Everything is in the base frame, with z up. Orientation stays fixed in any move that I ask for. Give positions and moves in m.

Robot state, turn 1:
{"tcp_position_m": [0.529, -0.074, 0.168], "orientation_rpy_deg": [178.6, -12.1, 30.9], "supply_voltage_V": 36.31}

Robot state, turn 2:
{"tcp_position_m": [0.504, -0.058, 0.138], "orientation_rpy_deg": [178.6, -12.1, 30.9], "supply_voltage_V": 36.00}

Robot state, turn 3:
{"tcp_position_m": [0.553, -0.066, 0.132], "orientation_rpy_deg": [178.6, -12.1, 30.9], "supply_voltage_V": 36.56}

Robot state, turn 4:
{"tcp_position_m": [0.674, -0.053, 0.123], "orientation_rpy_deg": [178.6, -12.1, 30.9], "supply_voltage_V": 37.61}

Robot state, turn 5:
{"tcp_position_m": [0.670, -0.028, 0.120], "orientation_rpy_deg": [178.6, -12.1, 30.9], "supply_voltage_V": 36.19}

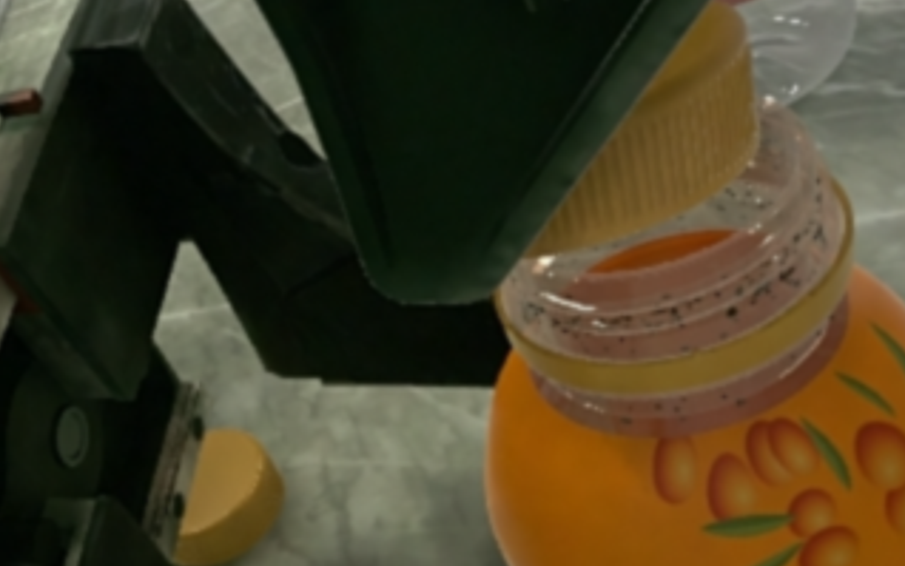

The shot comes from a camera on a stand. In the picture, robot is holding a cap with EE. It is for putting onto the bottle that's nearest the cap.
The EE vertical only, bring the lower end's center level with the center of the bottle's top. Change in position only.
[0.000, 0.000, -0.005]

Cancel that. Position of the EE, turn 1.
[0.529, -0.074, 0.168]

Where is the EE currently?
[0.670, -0.028, 0.120]
